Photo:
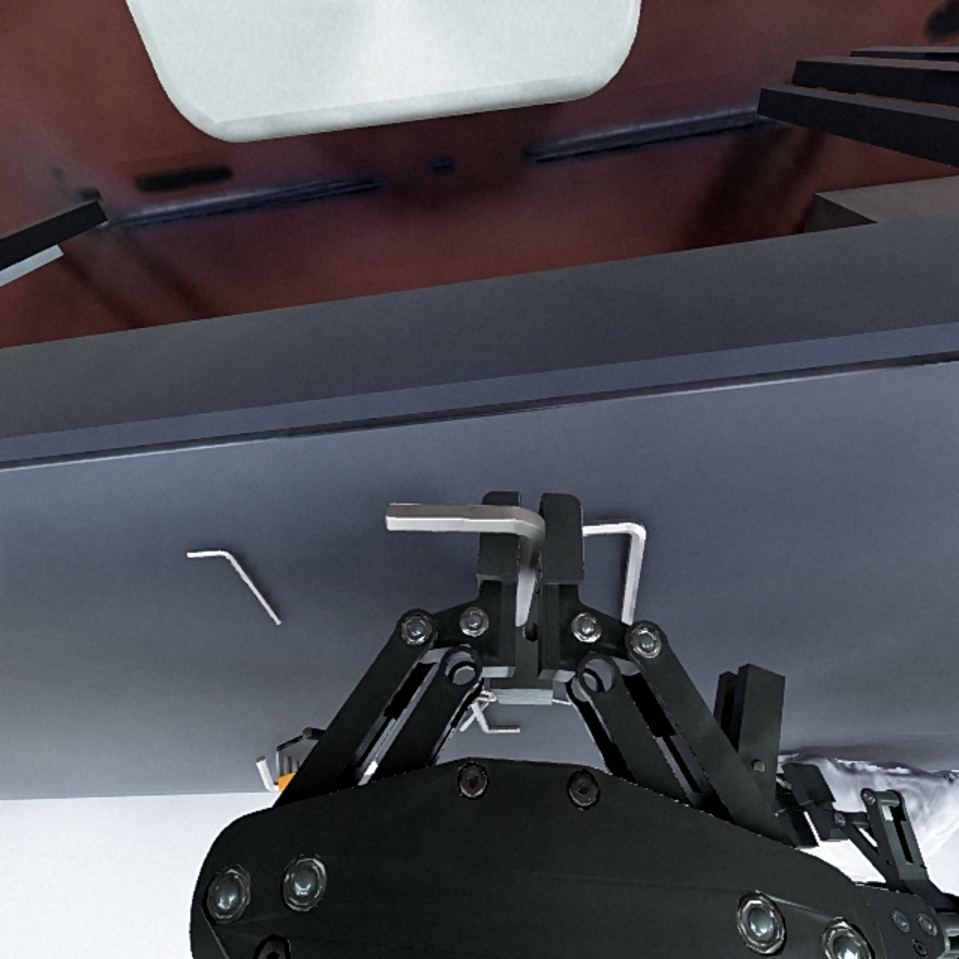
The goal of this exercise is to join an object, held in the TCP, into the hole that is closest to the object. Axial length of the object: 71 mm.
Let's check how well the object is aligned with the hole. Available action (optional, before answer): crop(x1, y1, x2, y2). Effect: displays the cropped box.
crop(420, 540, 570, 690)
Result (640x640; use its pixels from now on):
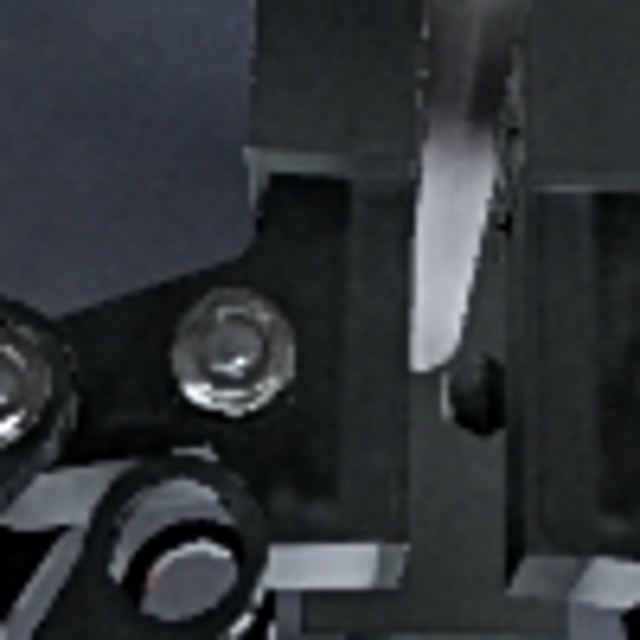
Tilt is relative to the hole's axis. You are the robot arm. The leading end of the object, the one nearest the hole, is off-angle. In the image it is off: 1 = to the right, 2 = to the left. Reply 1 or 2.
2
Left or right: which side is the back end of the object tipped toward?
Right
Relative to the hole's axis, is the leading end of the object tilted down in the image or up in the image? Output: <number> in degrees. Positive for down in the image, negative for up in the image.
-1
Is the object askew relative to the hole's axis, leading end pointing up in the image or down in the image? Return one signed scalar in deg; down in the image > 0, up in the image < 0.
-1
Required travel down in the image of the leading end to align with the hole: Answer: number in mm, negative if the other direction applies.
-2.7
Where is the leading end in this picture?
(421, 334)
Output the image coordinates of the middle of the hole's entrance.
(482, 394)
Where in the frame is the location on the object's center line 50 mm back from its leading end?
(462, 79)
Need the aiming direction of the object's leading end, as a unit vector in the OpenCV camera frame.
[0.03, 0.50, 0.86]
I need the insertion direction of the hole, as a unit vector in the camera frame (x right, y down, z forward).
[0.11, 0.51, 0.85]
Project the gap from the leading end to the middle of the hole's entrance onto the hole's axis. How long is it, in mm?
Unclear when looking along the axis: about 21 to 40 mm. A look from the side would settle it.
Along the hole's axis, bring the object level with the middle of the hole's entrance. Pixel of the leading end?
(437, 429)
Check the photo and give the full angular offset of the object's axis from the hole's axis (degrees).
5 degrees
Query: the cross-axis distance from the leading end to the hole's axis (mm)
4.7 mm
